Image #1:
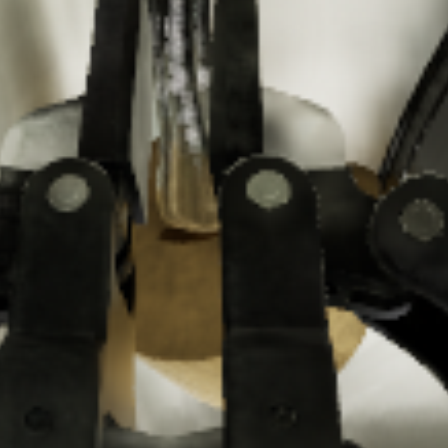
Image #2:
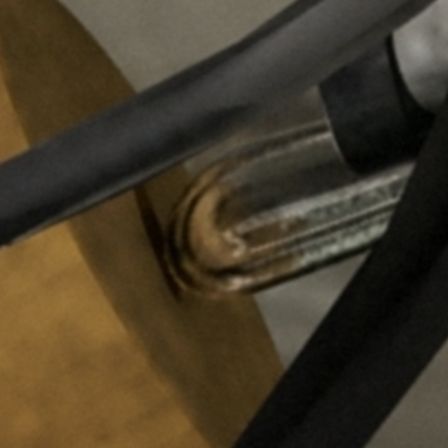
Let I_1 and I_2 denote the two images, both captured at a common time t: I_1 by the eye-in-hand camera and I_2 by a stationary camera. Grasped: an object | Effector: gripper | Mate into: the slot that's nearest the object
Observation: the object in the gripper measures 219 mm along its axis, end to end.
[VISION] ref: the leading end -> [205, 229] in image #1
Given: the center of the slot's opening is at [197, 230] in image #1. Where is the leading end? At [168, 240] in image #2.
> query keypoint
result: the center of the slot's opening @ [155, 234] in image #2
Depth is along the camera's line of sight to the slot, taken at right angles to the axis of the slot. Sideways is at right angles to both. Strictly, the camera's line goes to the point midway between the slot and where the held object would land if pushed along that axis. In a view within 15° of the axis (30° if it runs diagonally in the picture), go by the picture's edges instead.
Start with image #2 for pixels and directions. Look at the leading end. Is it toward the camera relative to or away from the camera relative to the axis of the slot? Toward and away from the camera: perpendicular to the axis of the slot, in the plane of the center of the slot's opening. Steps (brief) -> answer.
Image #2: leading end at [168, 240], slot at [155, 234]
Image #1: leading end at [205, 229], slot at [197, 230]
Let g be the gap along the axis, d the offset away from image #2's camera, and s the offset downward in image #2
s ≈ 1.4 mm
In image #2 it looks 1.1 mm out along the axis: 0.98 g + 0.21 d = 1.1
In image #1 it looks -1.3 mm out along the axis: 0.59 g + 0.8 d + 0.09 s = -1.3
Solving: g = 1.8 mm, d = -3.1 mm
So: Toward

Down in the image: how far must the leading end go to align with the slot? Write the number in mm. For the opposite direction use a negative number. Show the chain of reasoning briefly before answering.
Leading end at [168, 240], slot at [155, 234]
Gap along the axis ≈ 1.7 mm
Pushed straight in, it lands at [156, 246]
Its miss has a component of 11.6 px down in the image
Scale that way ≈ 8.19 px/mm
Offset = 11.6 / 8.19 = 1.4 mm
So: -1.4

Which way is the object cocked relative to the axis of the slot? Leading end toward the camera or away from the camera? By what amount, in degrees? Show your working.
If it were straight, the object would be seen about 78° from end-on
It's seen about 61° from end-on
Its tail end leans 78 - 61 = 17° toward the camera, so its leading end points away from the camera
So: Away, 17 degrees

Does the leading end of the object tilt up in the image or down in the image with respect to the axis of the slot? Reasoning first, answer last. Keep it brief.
Leading end at [168, 240]
20 mm back along its center line: [309, 197]
If it were straight, that would be at [309, 161]
The difference has a component of 31.1 px down in the image
At about 8.31 px/mm, that's 31.1 / 8.31 = 3.7 mm
Its tail end leans asin(3.7 / 20) = 11° that way, so its leading end points up in the image
So: Up
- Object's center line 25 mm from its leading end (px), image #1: [200, 187]
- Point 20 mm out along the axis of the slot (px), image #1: [166, 193]
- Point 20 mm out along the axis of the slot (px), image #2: [295, 155]
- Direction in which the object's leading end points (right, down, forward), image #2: [-0.87, 0.27, 0.42]
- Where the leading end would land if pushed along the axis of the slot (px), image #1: [208, 232]

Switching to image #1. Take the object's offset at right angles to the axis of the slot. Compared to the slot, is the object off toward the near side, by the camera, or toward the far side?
Toward the near side, 2.9 mm.

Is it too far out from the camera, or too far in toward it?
Too far in toward the camera, 2.9 mm.

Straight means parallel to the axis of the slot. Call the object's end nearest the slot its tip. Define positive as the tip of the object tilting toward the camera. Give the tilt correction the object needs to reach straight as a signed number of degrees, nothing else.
16
